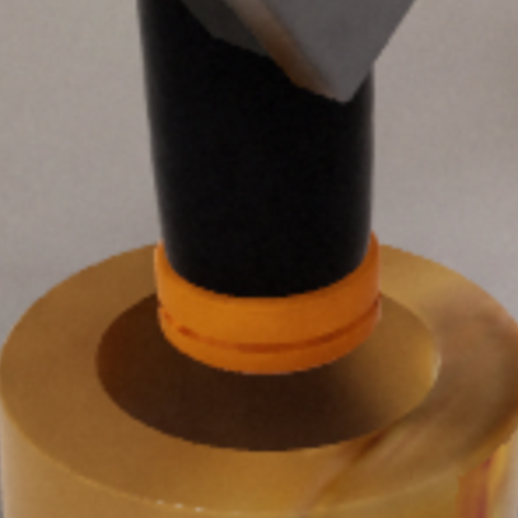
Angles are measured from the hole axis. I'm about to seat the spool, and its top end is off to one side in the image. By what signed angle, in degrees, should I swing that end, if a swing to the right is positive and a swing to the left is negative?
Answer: 4°
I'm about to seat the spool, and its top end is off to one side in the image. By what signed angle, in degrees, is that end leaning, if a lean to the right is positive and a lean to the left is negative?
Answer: -4°
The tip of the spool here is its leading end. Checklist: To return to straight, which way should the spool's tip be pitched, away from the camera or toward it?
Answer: The tip should be pitched 2° toward the camera.
